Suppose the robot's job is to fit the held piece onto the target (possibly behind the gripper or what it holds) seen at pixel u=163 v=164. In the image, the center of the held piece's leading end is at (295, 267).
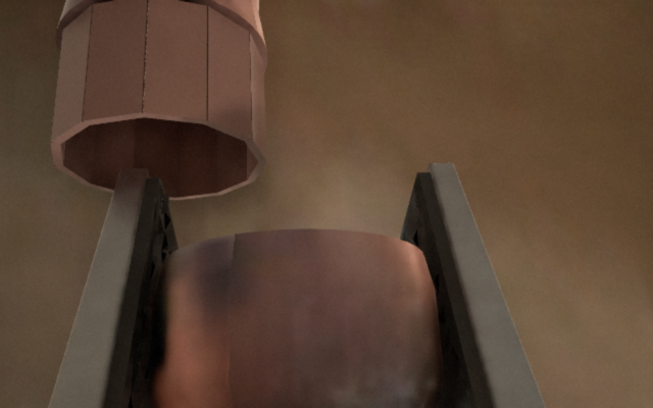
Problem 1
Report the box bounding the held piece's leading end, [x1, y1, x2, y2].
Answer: [159, 228, 425, 293]
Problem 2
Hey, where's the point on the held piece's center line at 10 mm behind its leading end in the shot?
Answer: (296, 335)
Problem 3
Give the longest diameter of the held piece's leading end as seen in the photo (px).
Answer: 266
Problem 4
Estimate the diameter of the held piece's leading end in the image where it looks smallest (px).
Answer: 65
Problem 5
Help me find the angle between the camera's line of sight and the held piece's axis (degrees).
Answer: 76
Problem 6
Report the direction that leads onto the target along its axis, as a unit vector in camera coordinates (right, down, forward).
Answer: [-0.07, -0.94, 0.34]
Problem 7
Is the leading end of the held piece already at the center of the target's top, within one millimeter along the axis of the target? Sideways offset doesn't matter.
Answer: No
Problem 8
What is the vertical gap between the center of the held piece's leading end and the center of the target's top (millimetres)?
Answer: 20
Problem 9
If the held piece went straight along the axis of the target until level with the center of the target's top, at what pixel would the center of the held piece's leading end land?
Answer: (288, 144)
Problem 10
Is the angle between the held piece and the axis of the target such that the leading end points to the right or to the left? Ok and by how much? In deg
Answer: 1° right
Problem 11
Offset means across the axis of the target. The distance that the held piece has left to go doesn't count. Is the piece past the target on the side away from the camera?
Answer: No
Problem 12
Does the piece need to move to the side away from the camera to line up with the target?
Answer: Yes
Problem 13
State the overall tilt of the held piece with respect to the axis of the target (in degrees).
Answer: 1
